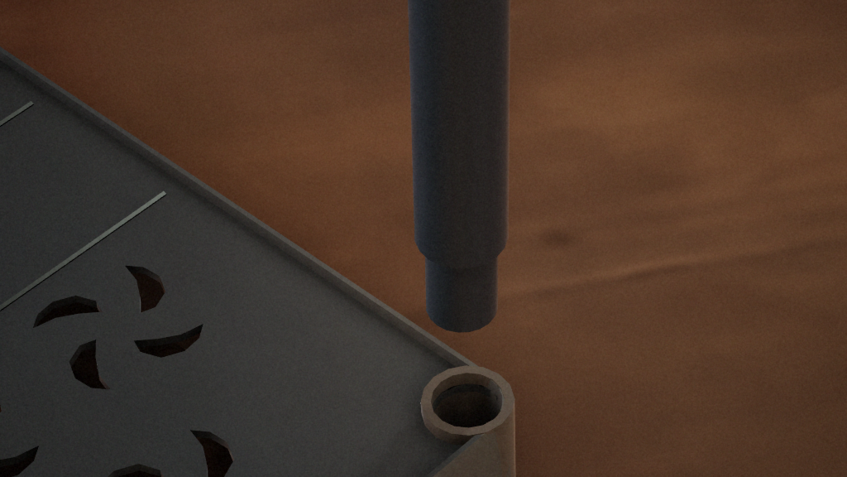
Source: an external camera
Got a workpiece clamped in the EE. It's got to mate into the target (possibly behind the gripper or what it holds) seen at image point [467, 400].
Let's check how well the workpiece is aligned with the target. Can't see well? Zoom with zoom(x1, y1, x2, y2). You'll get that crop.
zoom(190, 47, 620, 477)
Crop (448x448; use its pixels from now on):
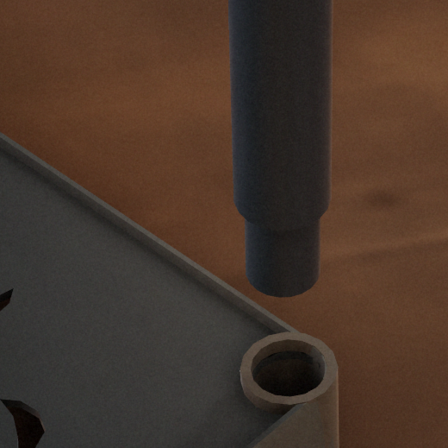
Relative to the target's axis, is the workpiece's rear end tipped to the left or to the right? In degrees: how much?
Right, 1 deg
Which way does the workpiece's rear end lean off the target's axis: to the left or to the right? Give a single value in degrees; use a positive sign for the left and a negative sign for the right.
-1
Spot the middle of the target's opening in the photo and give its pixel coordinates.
(289, 367)
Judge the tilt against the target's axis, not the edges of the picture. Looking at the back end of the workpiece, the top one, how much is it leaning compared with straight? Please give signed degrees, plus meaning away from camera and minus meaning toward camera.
-2°
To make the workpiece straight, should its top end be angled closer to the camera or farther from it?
It should be angled farther from the camera.
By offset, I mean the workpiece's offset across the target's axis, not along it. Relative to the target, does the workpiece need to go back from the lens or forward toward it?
Forward toward the lens, 3.9 mm.
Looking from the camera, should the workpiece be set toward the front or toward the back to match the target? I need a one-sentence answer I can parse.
It should be set toward the front.
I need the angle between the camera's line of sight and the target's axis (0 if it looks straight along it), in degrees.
42 deg
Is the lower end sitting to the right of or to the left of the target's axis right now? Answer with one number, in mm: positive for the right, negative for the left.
-0.5
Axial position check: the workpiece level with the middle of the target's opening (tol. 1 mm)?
No
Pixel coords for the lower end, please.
(282, 269)
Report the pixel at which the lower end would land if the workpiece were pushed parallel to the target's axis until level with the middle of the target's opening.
(285, 351)
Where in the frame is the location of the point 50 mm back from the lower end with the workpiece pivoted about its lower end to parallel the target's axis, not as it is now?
(275, 43)
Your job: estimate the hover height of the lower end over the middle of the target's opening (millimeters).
20.2 mm
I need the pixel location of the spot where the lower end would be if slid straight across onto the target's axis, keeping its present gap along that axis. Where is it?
(286, 286)
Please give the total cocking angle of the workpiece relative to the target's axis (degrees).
2 deg
